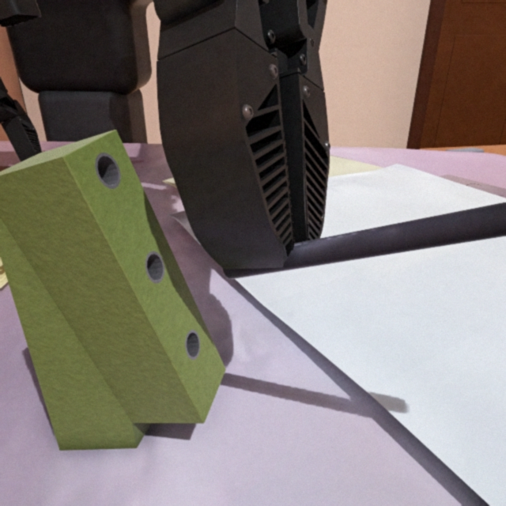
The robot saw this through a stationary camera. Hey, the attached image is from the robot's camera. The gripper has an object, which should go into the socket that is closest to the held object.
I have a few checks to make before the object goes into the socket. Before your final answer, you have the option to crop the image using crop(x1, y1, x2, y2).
crop(60, 160, 320, 420)
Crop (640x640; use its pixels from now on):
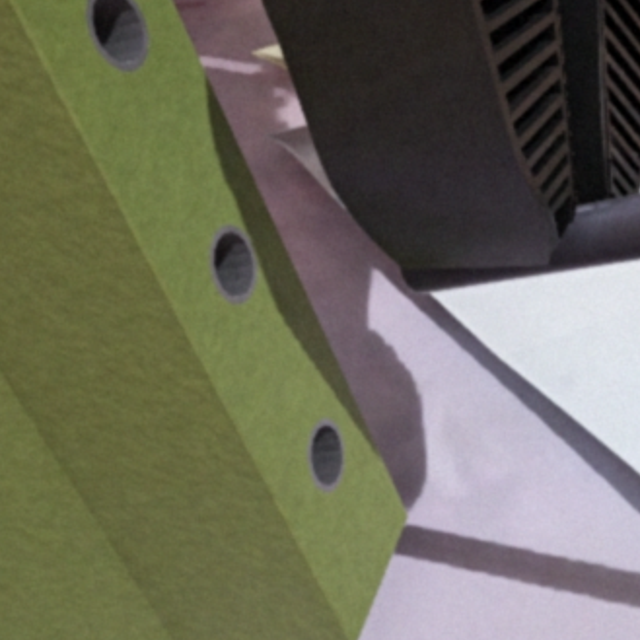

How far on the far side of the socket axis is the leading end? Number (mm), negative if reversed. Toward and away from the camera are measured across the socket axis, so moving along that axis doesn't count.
7.5

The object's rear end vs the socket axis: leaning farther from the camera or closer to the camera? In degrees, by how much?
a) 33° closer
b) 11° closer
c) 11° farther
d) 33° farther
b

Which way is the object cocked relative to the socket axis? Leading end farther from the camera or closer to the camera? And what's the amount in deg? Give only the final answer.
Farther, 11°

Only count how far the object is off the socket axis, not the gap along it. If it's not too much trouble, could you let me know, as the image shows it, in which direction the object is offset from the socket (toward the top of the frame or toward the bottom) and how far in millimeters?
Toward the bottom of the frame, 4.0 mm

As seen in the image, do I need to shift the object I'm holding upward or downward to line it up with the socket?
upward

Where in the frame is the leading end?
(413, 266)

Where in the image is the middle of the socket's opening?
(234, 264)

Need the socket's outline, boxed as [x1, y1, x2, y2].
[214, 232, 253, 296]

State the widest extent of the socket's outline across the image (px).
65 px

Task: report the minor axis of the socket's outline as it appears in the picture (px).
38 px

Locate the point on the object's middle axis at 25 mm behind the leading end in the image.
(570, 238)

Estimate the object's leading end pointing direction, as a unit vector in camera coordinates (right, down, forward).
[-0.83, 0.16, 0.54]

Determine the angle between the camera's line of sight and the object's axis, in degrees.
54°

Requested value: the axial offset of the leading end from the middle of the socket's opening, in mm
24.0 mm

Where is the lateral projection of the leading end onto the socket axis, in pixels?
(385, 240)

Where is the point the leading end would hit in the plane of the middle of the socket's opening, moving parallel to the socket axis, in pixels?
(267, 287)

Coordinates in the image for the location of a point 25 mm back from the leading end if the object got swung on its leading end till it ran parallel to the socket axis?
(585, 241)

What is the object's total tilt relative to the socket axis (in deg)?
11°
